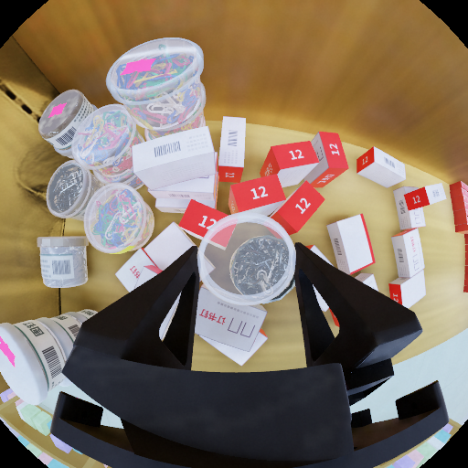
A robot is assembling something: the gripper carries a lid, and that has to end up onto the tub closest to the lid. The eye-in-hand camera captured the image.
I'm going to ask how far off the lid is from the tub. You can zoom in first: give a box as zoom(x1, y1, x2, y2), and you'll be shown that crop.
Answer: zoom(160, 160, 330, 330)
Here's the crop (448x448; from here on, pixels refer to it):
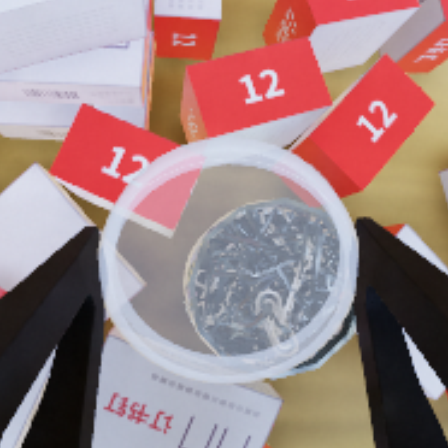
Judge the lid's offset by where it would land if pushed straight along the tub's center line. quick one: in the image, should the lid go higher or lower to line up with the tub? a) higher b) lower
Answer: b
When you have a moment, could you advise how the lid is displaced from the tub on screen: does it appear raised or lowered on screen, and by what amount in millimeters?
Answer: Raised, 7.6 mm
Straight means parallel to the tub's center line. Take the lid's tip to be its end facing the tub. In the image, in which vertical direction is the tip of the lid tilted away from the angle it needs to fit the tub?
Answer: Up
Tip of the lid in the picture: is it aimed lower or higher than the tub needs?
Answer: higher
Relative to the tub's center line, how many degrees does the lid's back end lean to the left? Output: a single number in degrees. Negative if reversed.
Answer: 5
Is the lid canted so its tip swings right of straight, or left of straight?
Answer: Right
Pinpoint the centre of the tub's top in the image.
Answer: x=280, y=289
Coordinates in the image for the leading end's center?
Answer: x=228, y=261
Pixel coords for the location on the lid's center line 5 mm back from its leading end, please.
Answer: x=228, y=271
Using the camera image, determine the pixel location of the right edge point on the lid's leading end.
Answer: x=351, y=264
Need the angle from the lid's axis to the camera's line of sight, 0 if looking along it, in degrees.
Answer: 24°
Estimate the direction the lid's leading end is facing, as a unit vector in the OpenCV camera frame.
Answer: [0.04, -0.29, 0.96]
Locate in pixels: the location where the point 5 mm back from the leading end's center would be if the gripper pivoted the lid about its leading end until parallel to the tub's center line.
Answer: x=231, y=262
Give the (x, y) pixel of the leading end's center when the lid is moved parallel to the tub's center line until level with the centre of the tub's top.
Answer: x=217, y=261
